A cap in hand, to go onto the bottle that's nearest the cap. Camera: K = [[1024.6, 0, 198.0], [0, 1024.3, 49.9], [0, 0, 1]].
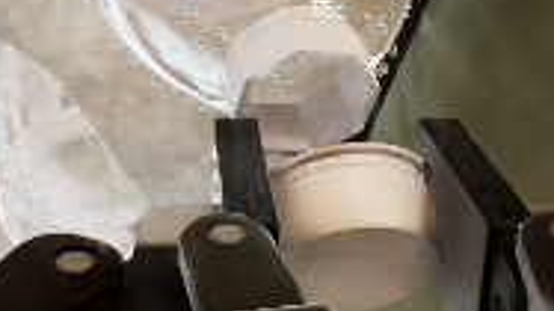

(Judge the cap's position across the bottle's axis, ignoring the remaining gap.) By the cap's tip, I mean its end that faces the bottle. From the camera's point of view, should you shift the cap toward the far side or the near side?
The near side

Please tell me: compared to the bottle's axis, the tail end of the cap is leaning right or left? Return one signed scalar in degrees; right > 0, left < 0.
-5

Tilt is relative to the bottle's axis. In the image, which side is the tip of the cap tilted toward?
Right

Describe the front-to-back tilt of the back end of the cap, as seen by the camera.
Leaning away from the camera

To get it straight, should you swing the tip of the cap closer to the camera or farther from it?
farther

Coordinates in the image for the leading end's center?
x=339, y=196

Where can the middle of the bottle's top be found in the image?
x=305, y=106

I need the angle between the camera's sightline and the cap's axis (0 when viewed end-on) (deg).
58

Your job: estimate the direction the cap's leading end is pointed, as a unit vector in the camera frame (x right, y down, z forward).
[-0.09, -0.74, 0.66]

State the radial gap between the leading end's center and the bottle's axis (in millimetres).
10.8
